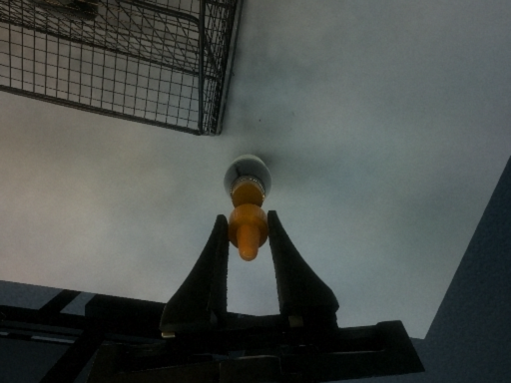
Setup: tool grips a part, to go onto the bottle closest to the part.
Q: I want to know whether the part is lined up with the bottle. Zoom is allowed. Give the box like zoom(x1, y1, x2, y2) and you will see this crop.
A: zoom(190, 170, 300, 280)
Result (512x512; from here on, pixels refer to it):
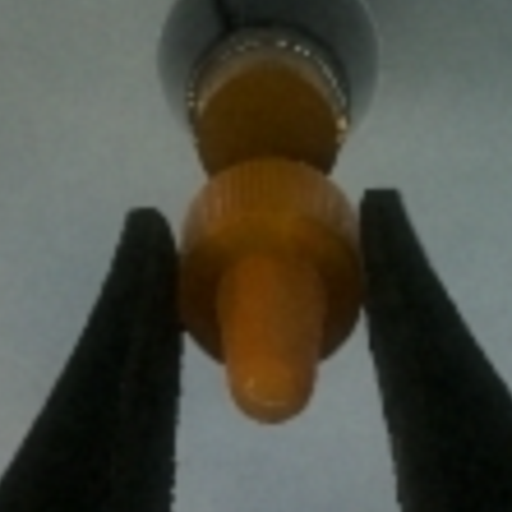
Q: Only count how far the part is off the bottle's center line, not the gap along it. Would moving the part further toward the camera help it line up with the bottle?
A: Yes
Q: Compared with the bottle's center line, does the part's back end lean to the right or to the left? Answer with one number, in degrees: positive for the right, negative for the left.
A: 0
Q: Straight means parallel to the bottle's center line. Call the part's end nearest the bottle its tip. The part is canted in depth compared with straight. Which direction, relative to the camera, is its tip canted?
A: Toward the camera
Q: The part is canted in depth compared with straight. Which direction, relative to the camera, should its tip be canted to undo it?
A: Away from the camera
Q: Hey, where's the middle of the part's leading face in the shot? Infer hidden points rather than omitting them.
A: (270, 240)
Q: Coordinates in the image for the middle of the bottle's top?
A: (267, 140)
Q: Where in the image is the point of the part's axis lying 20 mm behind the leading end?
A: (271, 298)
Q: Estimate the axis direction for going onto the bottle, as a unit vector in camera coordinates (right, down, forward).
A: [-0.03, -0.24, 0.97]
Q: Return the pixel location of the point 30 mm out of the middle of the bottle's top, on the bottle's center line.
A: (267, 197)
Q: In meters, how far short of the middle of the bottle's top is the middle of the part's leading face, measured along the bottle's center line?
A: Unclear at this size: about 0.0000 to 0.0140 m. A closer look would help.
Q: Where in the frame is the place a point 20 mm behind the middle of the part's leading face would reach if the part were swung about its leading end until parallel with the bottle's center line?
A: (270, 288)
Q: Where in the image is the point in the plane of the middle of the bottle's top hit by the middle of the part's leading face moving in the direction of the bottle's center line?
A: (270, 230)
